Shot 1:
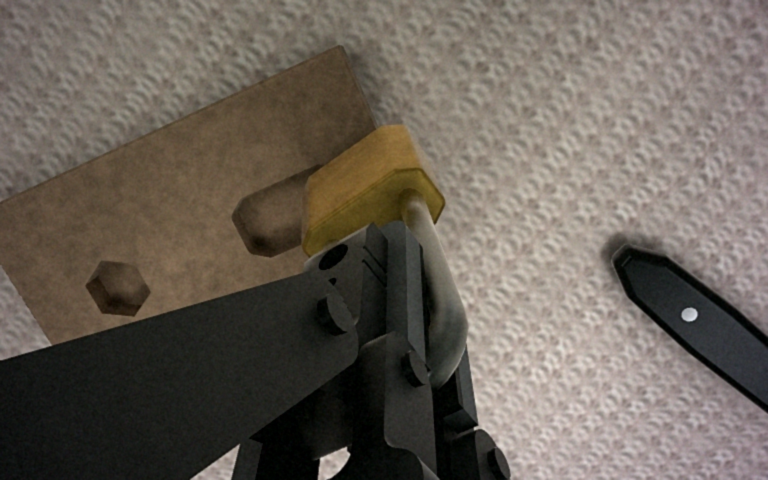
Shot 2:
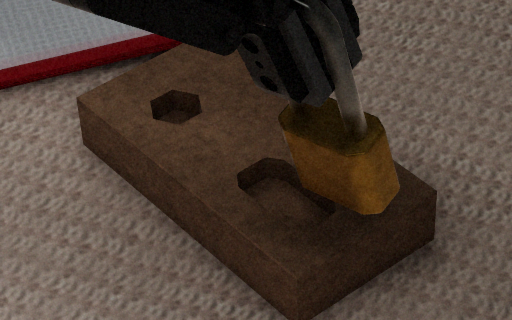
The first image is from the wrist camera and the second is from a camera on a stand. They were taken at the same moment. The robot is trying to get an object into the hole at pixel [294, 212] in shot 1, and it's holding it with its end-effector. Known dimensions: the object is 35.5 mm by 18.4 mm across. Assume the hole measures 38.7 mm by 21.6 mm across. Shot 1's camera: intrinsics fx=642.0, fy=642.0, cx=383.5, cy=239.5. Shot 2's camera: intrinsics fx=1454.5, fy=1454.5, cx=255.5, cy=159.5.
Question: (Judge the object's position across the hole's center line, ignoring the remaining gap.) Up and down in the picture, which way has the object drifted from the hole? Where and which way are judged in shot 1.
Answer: Up
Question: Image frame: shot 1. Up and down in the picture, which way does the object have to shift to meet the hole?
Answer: Down
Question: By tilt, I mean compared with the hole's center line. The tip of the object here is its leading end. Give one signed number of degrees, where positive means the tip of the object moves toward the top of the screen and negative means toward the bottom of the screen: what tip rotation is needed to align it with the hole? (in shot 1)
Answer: -13
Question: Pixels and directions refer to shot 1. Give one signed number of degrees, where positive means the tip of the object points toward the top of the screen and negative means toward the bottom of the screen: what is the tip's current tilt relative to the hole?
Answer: 13
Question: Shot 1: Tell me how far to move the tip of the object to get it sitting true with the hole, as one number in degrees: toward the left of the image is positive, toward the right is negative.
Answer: -5°
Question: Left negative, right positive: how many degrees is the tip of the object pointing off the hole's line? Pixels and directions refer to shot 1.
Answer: -5°
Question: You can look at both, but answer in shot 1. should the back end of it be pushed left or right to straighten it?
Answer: left
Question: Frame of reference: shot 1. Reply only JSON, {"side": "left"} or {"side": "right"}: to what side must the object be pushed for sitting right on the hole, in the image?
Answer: {"side": "left"}
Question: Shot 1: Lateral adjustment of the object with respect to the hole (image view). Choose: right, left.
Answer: Left
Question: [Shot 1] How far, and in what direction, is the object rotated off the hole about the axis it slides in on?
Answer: 12 degrees counterclockwise
